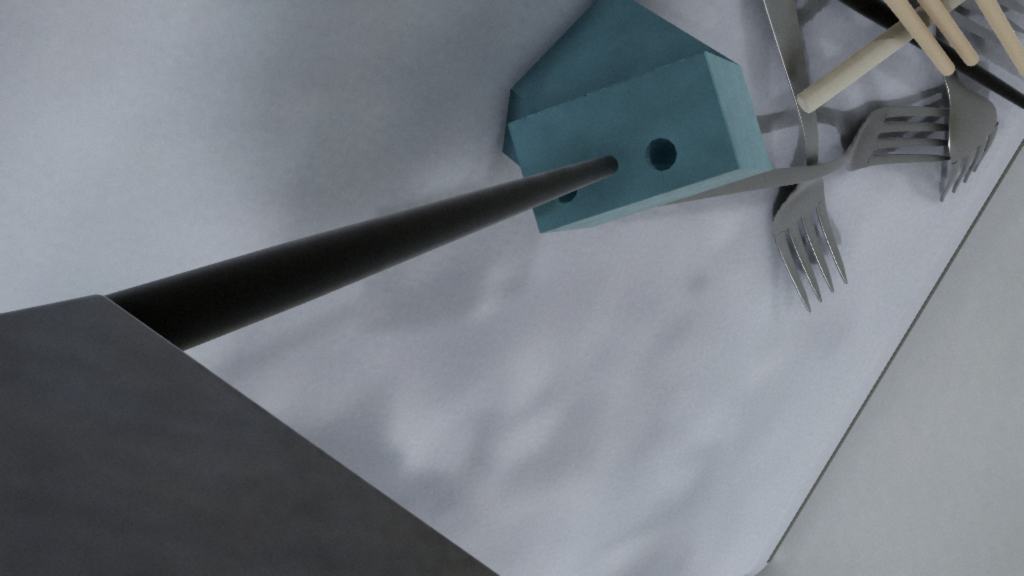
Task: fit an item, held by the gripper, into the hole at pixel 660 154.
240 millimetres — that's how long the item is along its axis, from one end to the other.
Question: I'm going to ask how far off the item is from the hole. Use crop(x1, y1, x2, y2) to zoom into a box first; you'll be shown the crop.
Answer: crop(530, 70, 730, 270)
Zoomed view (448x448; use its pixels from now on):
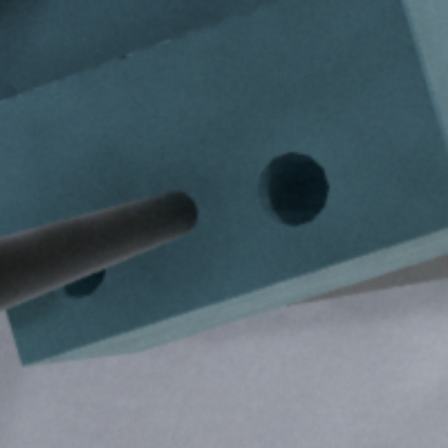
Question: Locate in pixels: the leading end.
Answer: (177, 213)
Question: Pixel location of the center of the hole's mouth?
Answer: (292, 189)
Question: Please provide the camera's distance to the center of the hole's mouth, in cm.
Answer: 27.5 cm
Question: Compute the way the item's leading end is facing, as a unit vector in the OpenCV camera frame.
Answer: [0.32, -0.18, 0.93]
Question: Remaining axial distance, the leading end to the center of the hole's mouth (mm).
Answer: Hard to tell from nearly end-on: probably 0 to 28 mm. A look from the side would help.
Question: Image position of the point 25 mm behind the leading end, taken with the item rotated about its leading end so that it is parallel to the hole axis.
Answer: (93, 210)
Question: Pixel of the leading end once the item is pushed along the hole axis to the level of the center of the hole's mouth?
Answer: (209, 213)
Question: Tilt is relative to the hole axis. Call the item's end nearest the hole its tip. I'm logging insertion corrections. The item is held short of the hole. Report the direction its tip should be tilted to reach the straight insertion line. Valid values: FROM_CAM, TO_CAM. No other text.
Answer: TO_CAM
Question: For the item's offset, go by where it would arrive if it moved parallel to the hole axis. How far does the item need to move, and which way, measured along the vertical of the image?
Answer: 2.8 mm toward the top
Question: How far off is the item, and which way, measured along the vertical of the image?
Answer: 2.8 mm toward the bottom
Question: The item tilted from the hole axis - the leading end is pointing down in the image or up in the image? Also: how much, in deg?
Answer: 5° up
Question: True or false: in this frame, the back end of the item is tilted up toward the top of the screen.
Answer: False
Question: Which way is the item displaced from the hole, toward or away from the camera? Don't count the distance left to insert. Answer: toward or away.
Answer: away
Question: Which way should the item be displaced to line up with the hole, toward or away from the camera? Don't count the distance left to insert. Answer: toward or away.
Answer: toward
